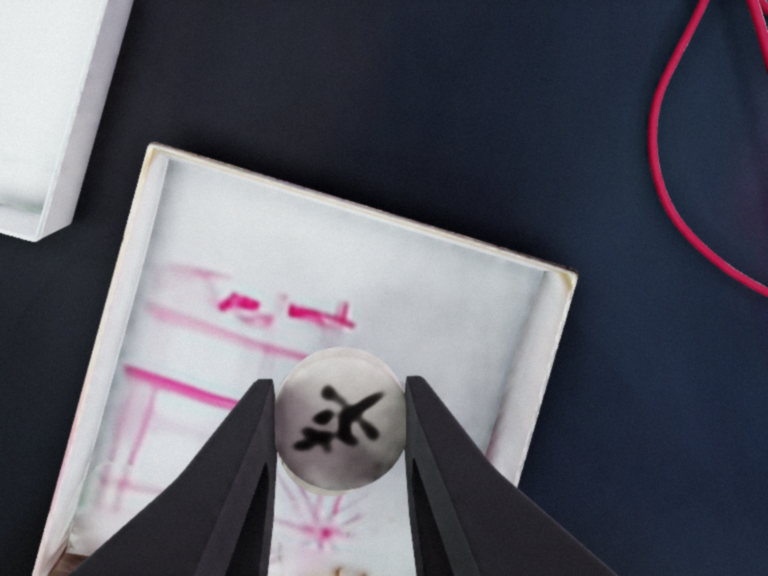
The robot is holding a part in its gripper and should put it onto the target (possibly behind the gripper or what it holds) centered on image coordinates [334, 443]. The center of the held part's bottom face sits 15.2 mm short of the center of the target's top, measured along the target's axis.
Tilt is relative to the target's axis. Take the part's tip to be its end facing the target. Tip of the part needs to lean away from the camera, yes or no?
No
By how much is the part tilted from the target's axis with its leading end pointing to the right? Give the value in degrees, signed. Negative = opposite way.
6
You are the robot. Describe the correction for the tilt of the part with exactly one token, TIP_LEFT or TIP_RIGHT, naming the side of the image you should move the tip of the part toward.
TIP_LEFT
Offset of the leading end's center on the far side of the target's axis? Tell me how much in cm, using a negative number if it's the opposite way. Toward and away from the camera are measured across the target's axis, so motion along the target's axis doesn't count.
-1.20
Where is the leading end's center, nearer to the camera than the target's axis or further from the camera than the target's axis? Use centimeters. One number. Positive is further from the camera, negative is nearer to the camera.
-1.20
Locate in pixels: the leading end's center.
[341, 409]
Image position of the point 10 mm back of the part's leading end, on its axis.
[341, 423]
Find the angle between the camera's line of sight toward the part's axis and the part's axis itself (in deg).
16
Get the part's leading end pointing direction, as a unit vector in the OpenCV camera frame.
[-0.07, -0.07, 1.00]
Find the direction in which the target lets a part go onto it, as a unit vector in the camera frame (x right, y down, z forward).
[-0.18, -0.07, 0.98]
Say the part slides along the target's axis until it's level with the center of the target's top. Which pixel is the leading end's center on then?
[334, 390]
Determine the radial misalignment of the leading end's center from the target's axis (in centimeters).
1.25
